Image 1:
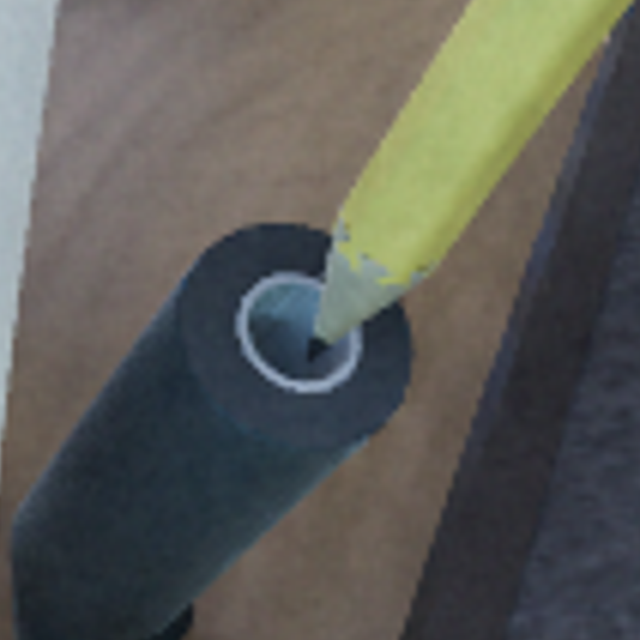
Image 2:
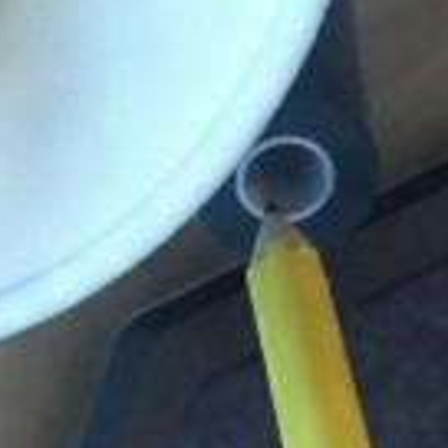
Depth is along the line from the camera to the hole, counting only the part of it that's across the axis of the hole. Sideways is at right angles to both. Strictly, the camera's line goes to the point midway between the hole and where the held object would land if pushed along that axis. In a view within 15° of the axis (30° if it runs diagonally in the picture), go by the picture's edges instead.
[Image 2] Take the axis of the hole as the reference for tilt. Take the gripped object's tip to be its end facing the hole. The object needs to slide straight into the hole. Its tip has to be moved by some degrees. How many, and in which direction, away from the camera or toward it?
6 degrees, toward the camera.
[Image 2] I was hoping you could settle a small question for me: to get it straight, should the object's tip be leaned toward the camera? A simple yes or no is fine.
Yes
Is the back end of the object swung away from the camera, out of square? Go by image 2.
No
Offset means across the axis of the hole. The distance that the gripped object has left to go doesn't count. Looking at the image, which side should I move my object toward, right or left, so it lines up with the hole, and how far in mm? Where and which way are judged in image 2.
Right, 1.8 mm
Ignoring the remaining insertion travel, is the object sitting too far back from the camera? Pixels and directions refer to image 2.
Yes.
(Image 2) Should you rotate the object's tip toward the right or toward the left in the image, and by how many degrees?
Toward the right, 3°
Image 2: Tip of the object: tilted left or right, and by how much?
Left by 3°
